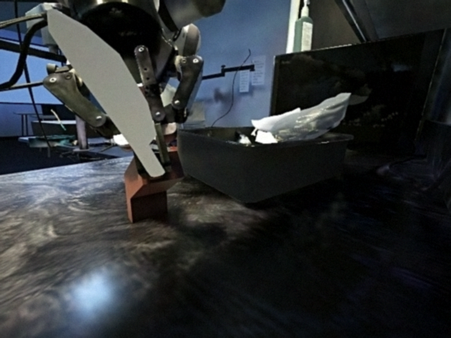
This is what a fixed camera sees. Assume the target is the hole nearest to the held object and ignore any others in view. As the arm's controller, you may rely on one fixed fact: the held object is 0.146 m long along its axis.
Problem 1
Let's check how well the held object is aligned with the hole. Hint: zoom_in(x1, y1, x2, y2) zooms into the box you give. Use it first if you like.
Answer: zoom_in(110, 140, 210, 240)
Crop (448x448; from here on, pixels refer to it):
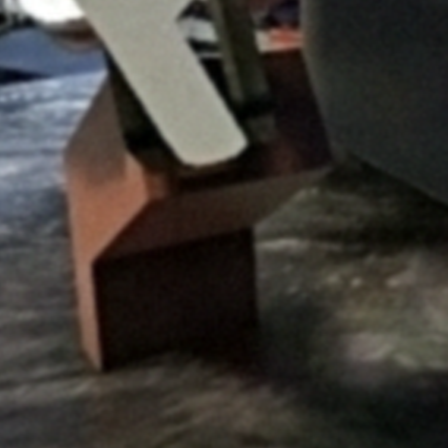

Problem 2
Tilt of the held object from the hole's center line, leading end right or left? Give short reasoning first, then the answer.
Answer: Leading end at (216, 158)
50 mm back along its center line: (173, 73)
If it were straight, that would be at (313, 60)
The difference has a component of 130.6 px left
At about 6.78 px/mm, that's 130.6 / 6.78 = 19.3 mm
Its rear end leans asin(19.3 / 50) = 23° that way, so its leading end points right
Final answer: right

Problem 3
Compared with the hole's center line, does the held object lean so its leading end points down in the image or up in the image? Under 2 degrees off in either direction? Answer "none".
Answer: up
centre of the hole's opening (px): (209, 167)
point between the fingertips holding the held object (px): (209, 144)
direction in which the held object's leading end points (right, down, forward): [-0.18, 0.27, 0.94]
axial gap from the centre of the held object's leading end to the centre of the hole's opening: 5.8 mm
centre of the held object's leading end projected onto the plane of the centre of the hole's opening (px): (207, 166)
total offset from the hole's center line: 0.5 mm
